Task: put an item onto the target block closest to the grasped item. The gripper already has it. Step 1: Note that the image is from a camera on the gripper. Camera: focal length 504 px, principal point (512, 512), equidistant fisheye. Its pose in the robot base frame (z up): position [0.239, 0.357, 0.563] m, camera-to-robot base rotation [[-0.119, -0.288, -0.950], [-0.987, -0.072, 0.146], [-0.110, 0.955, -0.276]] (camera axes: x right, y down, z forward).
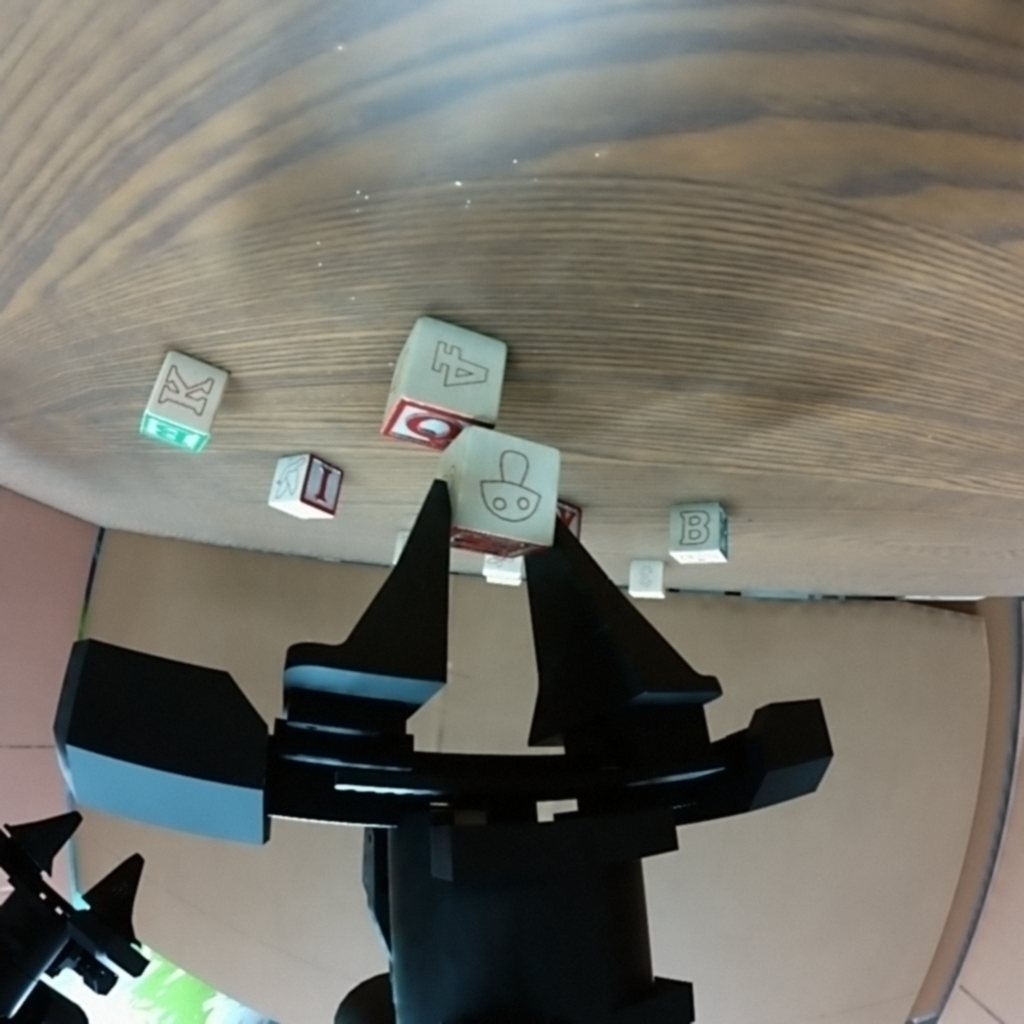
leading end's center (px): (498, 451)
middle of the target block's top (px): (434, 430)
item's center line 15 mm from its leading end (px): (492, 497)
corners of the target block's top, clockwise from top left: (399, 397), (498, 426), (463, 457), (378, 435)
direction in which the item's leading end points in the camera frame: [0.11, -0.96, 0.26]
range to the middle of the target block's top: 15.7 cm
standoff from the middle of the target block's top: 3.1 mm
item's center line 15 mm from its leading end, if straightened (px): (492, 497)
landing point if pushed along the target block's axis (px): (499, 442)
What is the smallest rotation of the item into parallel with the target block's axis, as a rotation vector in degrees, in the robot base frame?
[0, 1, 0]
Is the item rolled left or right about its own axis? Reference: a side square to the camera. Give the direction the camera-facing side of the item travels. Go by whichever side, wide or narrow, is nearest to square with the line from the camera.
right
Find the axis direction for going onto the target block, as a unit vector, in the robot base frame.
[0.00, 0.00, -1.00]
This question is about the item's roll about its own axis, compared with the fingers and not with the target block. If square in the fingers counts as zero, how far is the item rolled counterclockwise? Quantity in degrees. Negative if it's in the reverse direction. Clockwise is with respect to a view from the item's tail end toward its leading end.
0
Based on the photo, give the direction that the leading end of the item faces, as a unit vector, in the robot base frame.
[0.02, 0.00, -1.00]
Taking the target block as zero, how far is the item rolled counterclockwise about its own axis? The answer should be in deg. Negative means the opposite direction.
1
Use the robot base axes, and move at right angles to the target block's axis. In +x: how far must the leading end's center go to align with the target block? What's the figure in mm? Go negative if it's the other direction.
7.2
